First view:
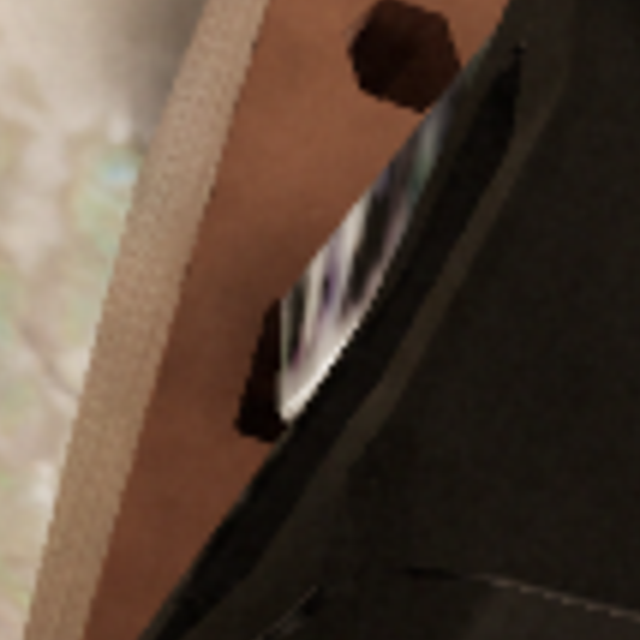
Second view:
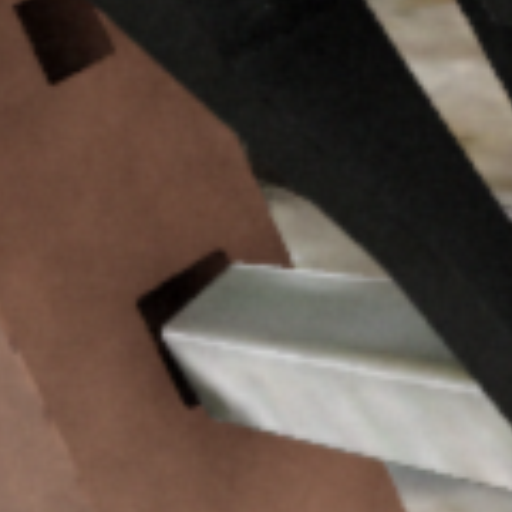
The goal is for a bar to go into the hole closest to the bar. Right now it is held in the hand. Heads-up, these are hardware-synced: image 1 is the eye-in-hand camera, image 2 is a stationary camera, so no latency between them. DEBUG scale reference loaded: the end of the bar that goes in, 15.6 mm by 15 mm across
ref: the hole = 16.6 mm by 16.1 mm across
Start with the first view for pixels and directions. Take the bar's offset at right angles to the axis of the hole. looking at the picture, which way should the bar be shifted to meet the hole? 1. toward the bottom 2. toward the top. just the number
1
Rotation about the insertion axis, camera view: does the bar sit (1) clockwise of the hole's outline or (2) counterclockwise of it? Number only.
2
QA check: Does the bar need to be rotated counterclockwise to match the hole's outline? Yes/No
No
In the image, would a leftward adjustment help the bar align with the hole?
Yes
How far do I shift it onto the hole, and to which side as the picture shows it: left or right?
1 mm to the left
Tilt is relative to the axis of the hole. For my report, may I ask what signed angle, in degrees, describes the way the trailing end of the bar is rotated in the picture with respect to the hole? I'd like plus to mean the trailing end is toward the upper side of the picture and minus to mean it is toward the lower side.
+10°
